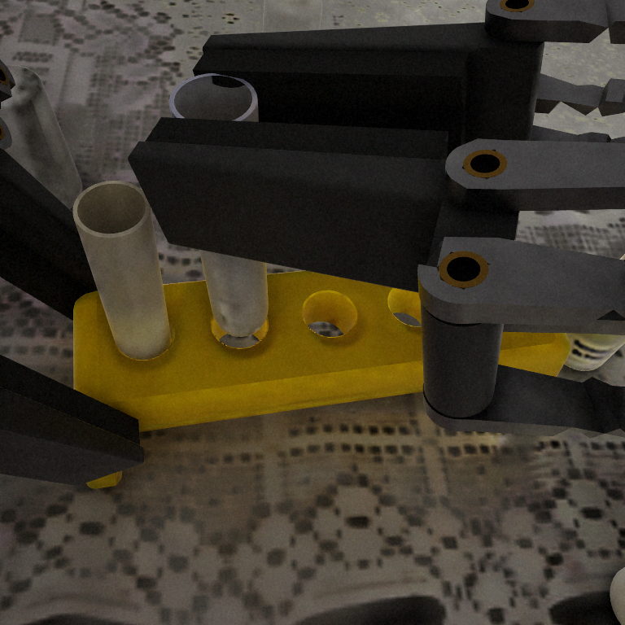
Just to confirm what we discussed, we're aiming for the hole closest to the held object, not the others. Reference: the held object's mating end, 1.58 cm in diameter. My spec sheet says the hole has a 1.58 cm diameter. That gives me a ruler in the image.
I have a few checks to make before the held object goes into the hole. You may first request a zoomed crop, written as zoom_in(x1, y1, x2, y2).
zoom_in(170, 230, 310, 370)
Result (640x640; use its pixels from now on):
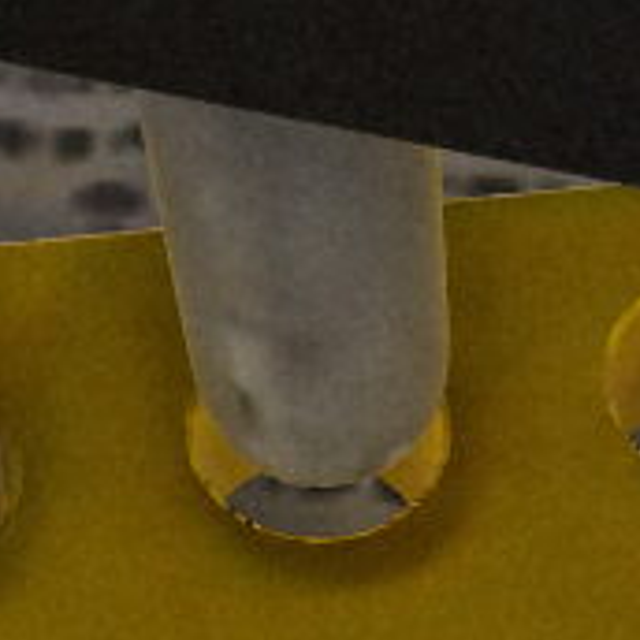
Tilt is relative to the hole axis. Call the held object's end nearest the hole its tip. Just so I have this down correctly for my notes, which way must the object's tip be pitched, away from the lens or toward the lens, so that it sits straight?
Away
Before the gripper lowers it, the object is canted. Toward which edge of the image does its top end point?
Left
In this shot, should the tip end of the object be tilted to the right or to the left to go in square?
It should be tilted to the left.
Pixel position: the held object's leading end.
[328, 412]
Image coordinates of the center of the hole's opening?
[319, 426]
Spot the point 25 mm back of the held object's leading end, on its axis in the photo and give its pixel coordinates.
[296, 164]
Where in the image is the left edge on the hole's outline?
[192, 422]
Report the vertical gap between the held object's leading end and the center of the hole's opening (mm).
1 mm
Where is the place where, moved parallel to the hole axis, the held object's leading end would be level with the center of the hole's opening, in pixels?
[328, 424]
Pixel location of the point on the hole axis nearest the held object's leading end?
[319, 414]
